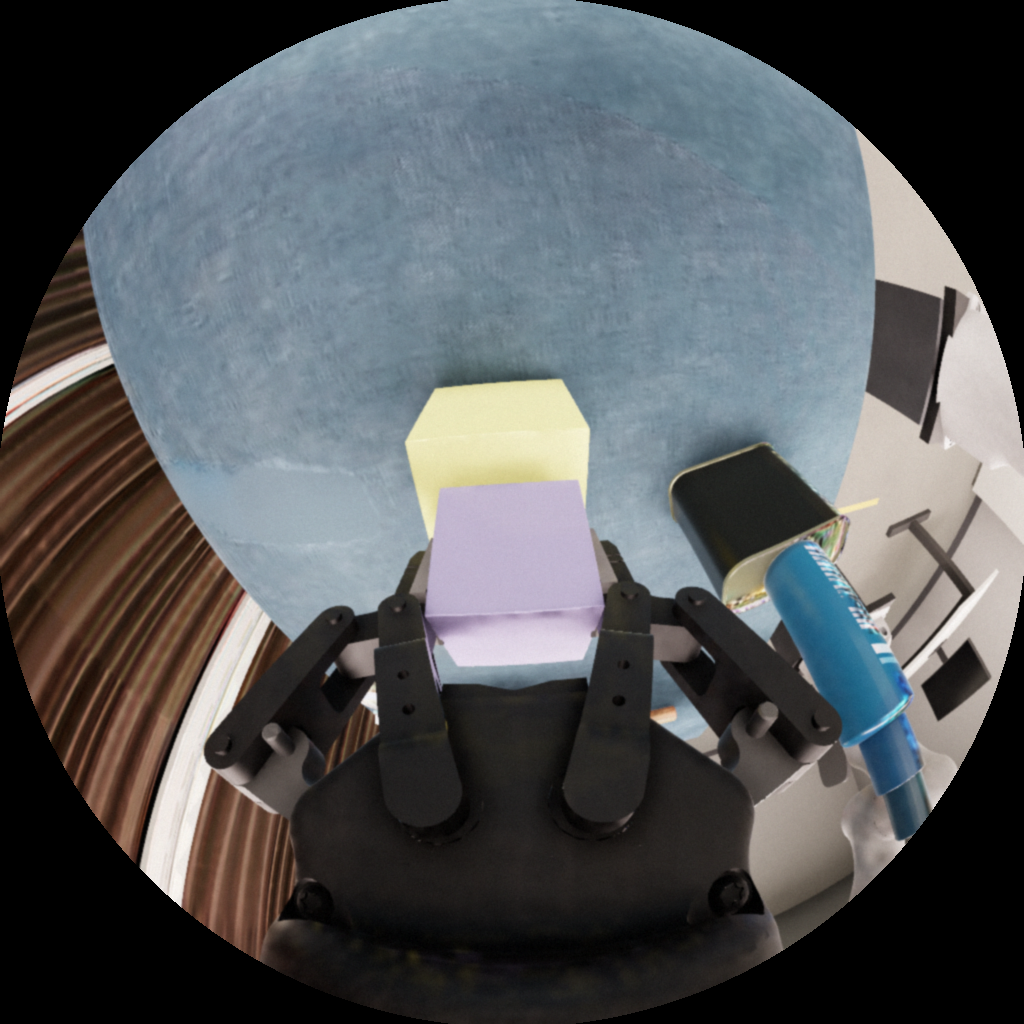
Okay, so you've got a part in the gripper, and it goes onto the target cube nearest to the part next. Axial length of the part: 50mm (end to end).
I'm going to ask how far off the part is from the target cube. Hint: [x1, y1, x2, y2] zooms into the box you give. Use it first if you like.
[320, 370, 650, 700]
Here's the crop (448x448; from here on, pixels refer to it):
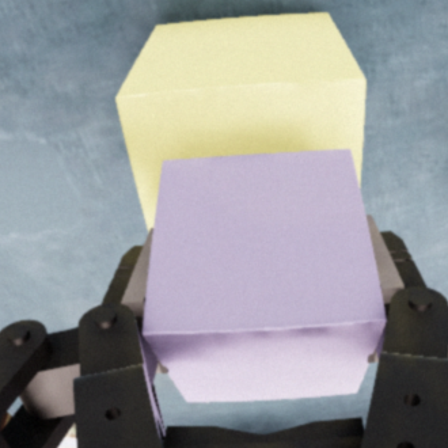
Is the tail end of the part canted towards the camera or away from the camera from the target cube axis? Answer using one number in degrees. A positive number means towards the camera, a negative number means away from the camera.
-13
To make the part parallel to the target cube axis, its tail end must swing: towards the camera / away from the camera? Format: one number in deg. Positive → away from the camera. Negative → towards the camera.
-13
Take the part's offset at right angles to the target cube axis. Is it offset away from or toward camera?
Away
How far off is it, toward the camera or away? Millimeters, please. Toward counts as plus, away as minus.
-3 mm
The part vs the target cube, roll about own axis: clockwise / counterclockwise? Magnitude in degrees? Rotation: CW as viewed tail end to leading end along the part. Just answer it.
0 degrees
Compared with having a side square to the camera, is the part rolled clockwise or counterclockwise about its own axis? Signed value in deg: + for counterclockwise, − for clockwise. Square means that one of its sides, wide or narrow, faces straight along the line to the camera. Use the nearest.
1
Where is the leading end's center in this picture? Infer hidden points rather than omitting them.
(261, 212)
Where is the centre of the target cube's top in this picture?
(248, 190)
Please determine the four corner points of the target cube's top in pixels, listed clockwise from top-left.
(113, 96), (367, 78), (354, 263), (159, 275)
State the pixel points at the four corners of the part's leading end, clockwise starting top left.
(162, 159), (351, 147), (337, 253), (192, 261)
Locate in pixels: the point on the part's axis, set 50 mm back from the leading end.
(268, 372)
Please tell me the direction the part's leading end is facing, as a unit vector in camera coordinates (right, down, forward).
[-0.04, -0.76, 0.65]
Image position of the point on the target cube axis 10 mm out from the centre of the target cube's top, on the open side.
(248, 210)
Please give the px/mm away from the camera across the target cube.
2.6
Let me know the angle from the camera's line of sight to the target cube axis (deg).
36 degrees
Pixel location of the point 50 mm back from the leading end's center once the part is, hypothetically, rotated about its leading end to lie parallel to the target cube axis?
(267, 351)
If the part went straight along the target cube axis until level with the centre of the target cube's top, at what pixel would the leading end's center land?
(260, 197)
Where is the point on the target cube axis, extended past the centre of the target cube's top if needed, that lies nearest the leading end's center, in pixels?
(248, 204)
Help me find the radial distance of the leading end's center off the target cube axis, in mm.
5 mm
